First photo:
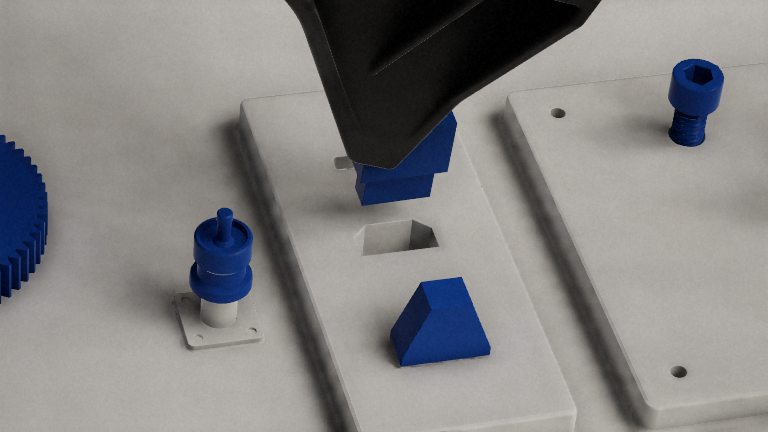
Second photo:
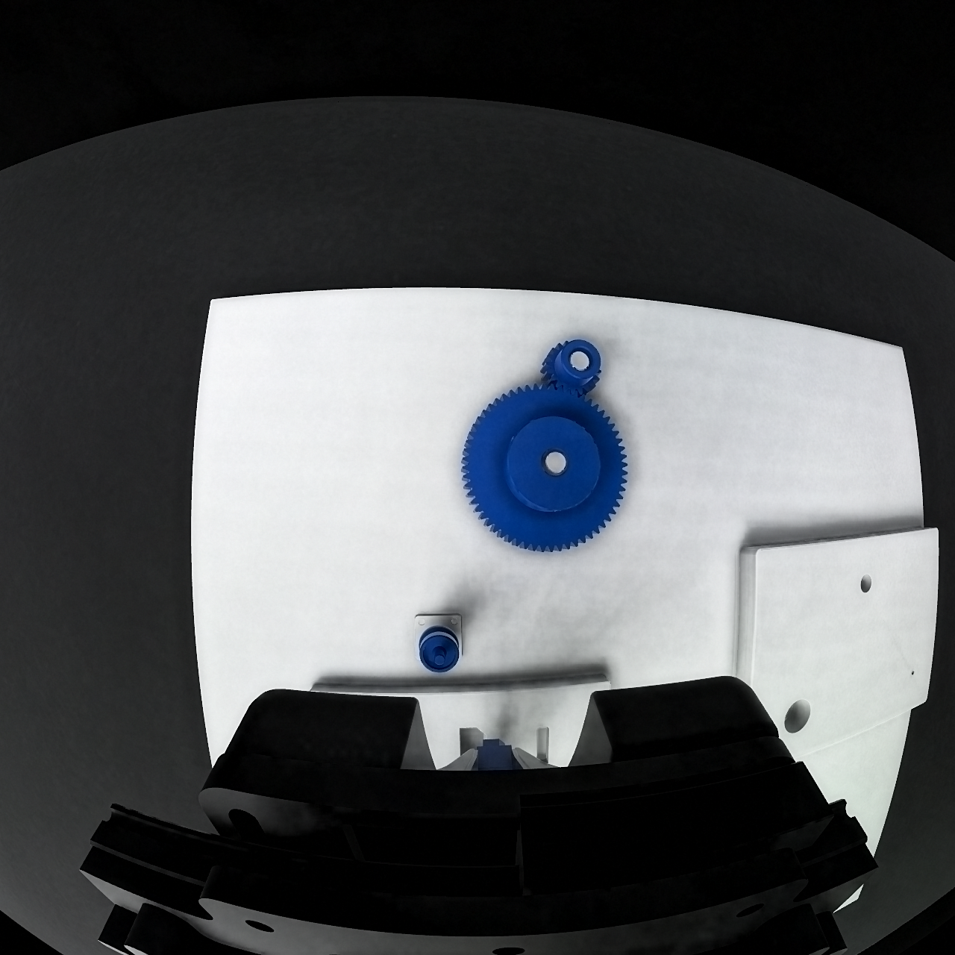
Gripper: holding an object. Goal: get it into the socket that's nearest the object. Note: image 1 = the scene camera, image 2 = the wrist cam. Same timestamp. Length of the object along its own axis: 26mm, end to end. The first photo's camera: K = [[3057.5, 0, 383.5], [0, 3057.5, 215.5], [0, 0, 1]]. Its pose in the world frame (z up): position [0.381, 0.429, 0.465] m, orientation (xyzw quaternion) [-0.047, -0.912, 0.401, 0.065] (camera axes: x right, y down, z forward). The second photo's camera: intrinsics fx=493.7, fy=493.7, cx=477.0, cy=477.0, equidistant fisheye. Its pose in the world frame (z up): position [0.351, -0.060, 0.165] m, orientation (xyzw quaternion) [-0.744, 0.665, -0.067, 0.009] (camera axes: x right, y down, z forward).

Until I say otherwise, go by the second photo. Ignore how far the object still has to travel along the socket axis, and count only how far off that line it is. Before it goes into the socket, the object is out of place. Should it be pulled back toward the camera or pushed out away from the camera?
Pulled back
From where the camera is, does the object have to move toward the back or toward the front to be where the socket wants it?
front
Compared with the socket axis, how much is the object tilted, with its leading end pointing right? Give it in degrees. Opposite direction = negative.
+6
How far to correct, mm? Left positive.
7.0 mm
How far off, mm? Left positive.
-7.0 mm
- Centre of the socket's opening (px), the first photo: (394, 236)
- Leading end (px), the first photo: (391, 188)
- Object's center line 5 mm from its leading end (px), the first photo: (393, 174)
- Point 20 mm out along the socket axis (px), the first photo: (402, 171)
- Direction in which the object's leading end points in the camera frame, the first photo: [-0.12, 0.67, 0.73]
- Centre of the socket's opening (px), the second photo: (473, 749)
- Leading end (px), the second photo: (494, 758)
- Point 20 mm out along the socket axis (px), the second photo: (478, 772)
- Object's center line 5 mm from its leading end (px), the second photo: (494, 764)
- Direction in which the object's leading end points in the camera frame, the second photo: [0.01, 0.08, 1.00]
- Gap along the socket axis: 8.4 mm
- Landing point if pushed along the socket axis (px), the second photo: (492, 748)
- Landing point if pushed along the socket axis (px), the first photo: (388, 215)
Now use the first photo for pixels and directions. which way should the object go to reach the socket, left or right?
right
